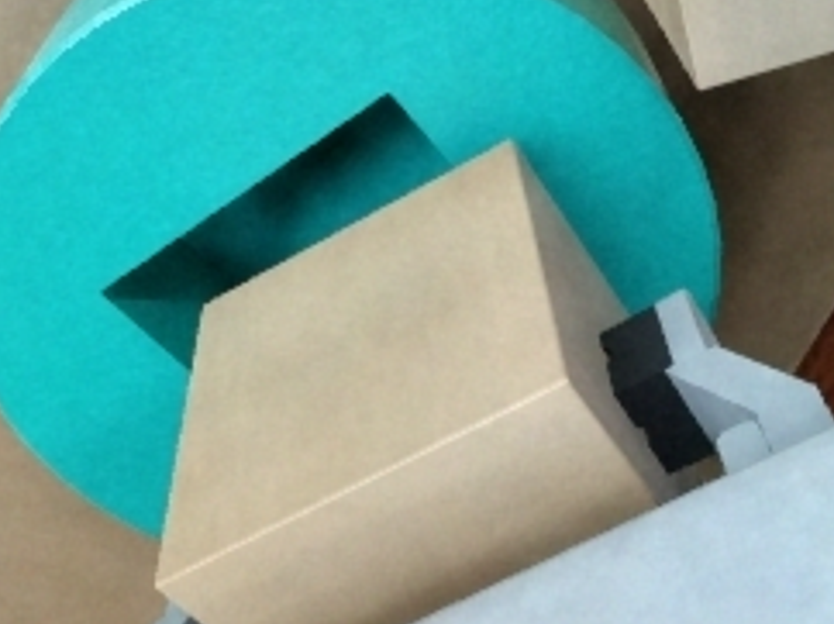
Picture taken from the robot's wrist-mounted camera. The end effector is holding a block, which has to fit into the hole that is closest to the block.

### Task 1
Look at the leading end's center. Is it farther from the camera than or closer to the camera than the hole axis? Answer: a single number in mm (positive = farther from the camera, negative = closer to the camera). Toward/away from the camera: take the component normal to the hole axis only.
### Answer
3.0
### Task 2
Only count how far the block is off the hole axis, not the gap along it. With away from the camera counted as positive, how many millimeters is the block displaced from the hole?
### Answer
3.0 mm
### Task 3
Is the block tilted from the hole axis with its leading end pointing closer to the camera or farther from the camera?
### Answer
closer
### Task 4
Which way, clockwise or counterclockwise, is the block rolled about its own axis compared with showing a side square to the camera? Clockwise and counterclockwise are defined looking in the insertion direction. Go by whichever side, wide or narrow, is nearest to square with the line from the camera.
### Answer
counterclockwise
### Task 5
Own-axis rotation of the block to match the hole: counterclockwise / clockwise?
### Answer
counterclockwise
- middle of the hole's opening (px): [355, 311]
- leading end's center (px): [443, 335]
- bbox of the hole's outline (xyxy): [99, 90, 591, 493]
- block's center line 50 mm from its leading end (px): [469, 559]
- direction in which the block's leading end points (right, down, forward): [-0.14, -0.54, 0.83]
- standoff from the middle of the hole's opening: 4.0 mm
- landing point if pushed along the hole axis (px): [442, 321]
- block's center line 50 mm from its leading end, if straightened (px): [460, 546]
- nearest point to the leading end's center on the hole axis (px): [354, 324]
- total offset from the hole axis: 15.9 mm
